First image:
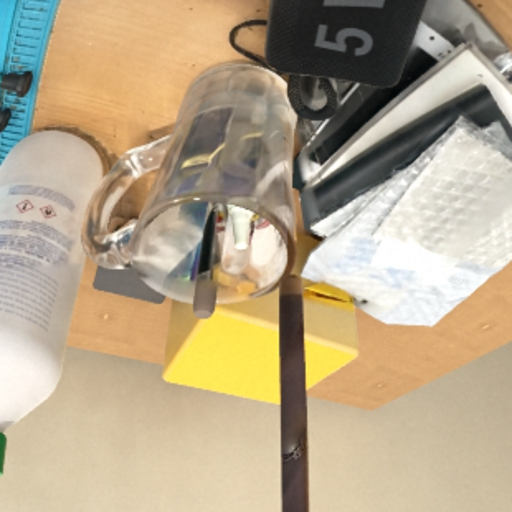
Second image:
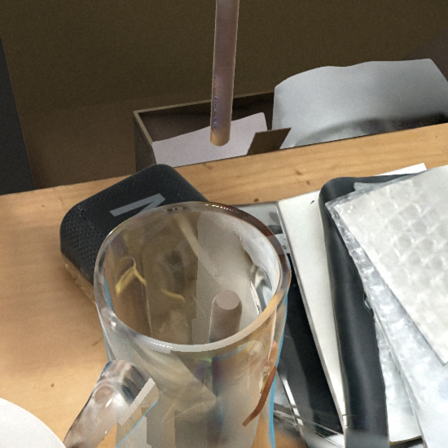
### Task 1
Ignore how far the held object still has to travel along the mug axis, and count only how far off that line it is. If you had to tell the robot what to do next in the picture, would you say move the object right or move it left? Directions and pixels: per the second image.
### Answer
I'd say move it left.

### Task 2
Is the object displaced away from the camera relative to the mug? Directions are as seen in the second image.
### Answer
Yes
